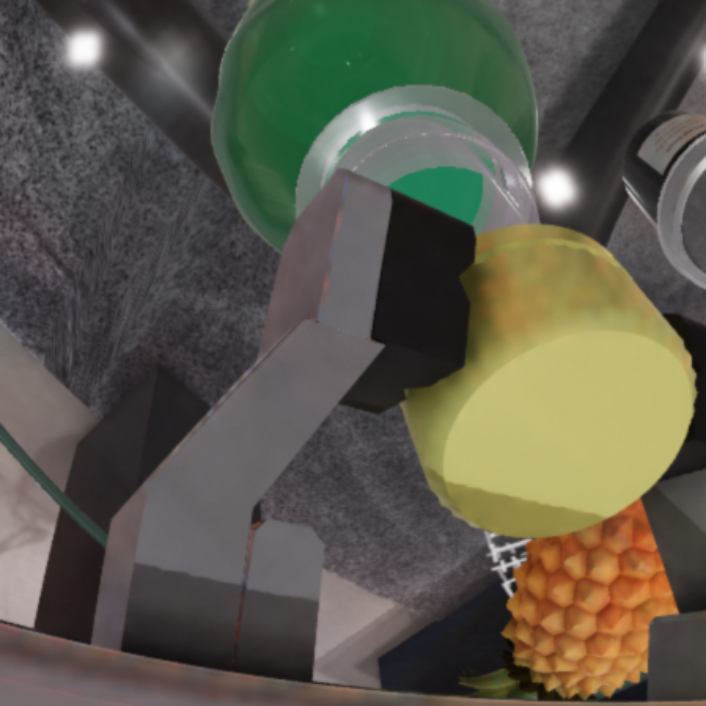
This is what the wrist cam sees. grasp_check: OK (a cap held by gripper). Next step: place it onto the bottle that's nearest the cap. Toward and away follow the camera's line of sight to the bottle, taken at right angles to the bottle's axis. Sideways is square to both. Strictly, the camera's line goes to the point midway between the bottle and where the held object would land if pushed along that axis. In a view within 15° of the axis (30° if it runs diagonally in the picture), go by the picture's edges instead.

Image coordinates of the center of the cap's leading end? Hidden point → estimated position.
[515, 342]
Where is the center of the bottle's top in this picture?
[440, 255]
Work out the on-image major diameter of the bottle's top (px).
217 px
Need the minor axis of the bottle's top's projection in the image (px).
194 px
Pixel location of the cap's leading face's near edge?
[463, 242]
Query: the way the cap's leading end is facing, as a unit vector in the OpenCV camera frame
[-0.33, -0.49, 0.81]
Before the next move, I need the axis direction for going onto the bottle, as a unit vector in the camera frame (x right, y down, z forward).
[-0.31, -0.44, 0.84]
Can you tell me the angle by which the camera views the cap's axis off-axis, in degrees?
38°
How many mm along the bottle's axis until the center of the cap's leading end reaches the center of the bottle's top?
4.9 mm
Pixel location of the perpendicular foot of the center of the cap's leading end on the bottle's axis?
[448, 272]
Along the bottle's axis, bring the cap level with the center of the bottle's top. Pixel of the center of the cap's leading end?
[504, 323]
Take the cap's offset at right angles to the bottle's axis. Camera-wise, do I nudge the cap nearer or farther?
nearer
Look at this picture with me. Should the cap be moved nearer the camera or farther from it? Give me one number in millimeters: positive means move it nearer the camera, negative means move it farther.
+12.5 mm
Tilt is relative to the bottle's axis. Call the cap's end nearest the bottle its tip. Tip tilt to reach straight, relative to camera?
4° away from the camera.
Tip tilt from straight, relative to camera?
4° toward the camera.
